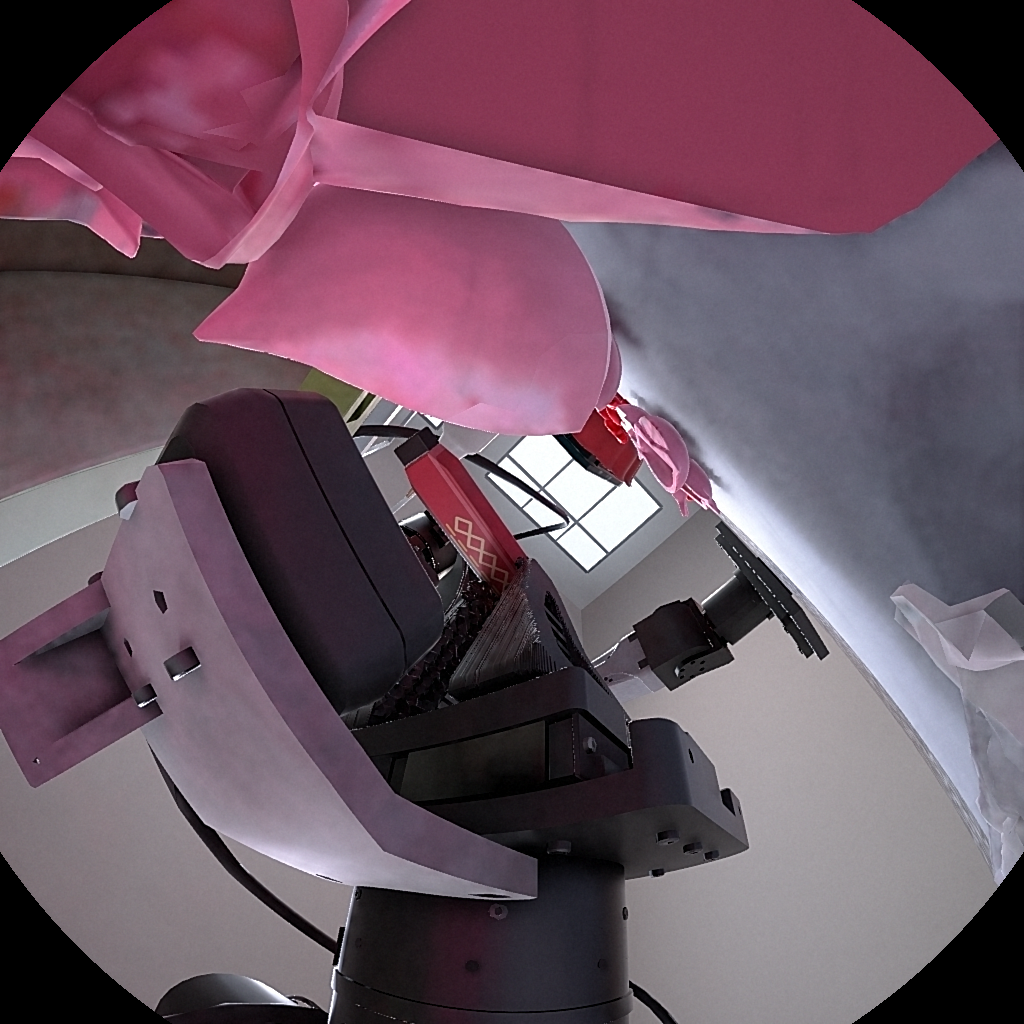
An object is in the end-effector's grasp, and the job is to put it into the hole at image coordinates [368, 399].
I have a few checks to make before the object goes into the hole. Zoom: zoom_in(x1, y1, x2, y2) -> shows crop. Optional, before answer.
zoom_in(260, 250, 580, 570)
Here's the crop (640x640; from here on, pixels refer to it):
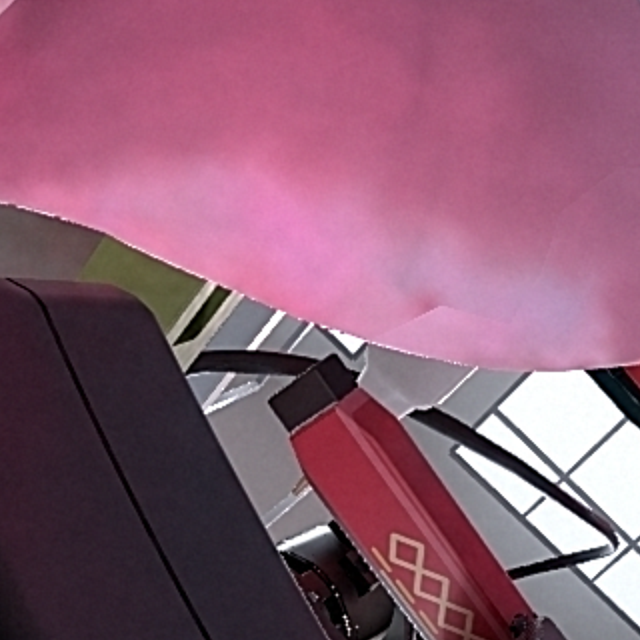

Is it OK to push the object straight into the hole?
Not yet. Swing the object's back end 12° up in the image and 7° closer to the camera, pivoting on its leading end. Turn it 20° clockwise, as seen from its back end. Move the object 12.3 mm closer to the camera. Then slide it straight in.
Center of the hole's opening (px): [217, 298]
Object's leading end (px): [299, 375]
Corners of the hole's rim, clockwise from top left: [242, 252], [265, 250], [196, 339], [169, 348]
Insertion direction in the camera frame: [-0.72, -0.67, -0.17]
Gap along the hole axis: 16.0 mm
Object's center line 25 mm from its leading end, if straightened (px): [410, 478]
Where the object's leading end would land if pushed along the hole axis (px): [230, 311]
